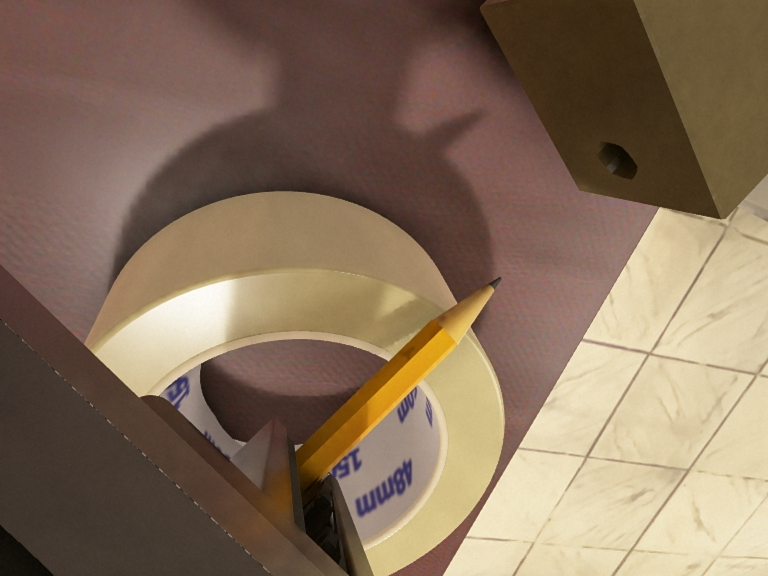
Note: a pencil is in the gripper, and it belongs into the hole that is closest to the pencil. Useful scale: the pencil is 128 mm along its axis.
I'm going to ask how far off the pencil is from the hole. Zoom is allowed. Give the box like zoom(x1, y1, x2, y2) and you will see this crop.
zoom(360, 40, 710, 390)
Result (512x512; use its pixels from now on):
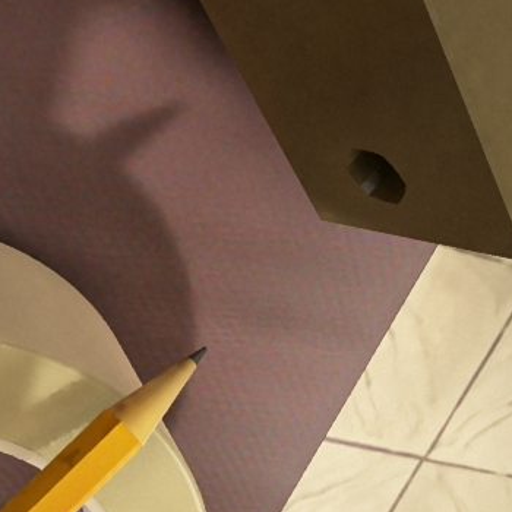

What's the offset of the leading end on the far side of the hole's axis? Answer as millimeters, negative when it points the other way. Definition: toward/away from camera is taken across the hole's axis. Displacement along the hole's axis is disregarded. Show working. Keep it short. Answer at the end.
Leading end at [206, 347], hole at [375, 176]
Gap along the axis ≈ 34.8 mm
Pushed straight in, it lands at [364, 186]
Its miss has a component of 14.5 px farther from the camera
Scale that way ≈ 3.57 px/mm
Offset = 14.5 / 3.57 = 4.1 mm
Answer: 4.1

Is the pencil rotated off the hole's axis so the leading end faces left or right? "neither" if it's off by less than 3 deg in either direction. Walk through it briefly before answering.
Leading end at [206, 347]
30 mm back along its center line: [58, 491]
If it were straight, that would be at [61, 494]
The difference has a component of 4.6 px left
At about 7.08 px/mm, that's 4.6 / 7.08 = 0.6 mm
Its back end leans asin(0.6 / 30) = 1° that way, so its leading end points right
Answer: neither

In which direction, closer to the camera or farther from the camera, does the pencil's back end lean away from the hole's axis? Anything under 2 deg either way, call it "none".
none

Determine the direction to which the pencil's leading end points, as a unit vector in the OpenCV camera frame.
[0.72, -0.68, 0.11]

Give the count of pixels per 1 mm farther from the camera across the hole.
3.7

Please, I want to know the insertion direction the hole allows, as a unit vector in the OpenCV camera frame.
[0.71, -0.70, 0.10]
